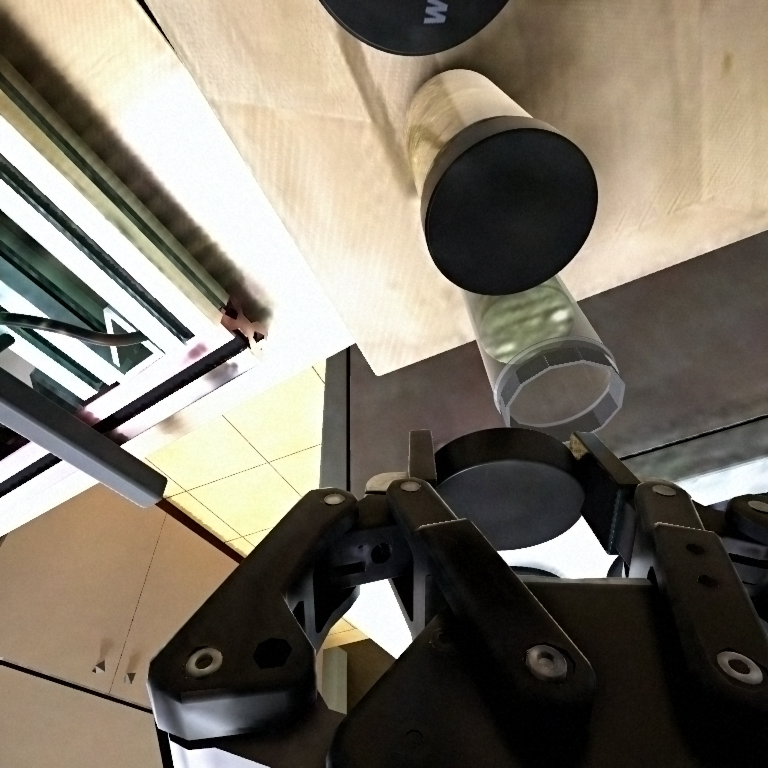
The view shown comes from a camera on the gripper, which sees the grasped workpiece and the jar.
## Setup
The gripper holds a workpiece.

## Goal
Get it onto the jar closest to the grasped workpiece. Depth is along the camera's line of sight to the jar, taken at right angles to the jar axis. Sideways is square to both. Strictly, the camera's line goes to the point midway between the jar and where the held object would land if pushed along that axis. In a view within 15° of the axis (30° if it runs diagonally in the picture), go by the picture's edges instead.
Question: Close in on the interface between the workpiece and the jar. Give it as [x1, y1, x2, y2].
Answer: [220, 250, 660, 690]
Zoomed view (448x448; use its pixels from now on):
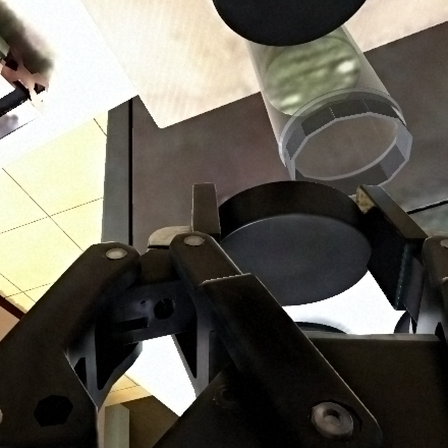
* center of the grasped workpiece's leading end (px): (283, 232)
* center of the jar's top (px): (350, 159)
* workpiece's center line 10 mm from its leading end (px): (287, 258)
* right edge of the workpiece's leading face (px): (362, 214)
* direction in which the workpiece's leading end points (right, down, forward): [0.04, -0.67, 0.74]
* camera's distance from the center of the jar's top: 19.2 cm
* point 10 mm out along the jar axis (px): (359, 179)
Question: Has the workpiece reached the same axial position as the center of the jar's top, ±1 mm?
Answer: no
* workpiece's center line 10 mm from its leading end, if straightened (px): (290, 258)
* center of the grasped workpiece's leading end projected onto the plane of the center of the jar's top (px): (266, 173)
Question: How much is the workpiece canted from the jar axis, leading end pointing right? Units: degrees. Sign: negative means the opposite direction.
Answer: 5
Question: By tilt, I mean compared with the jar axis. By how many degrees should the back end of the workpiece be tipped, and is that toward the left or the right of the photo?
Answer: 5°, toward the right.
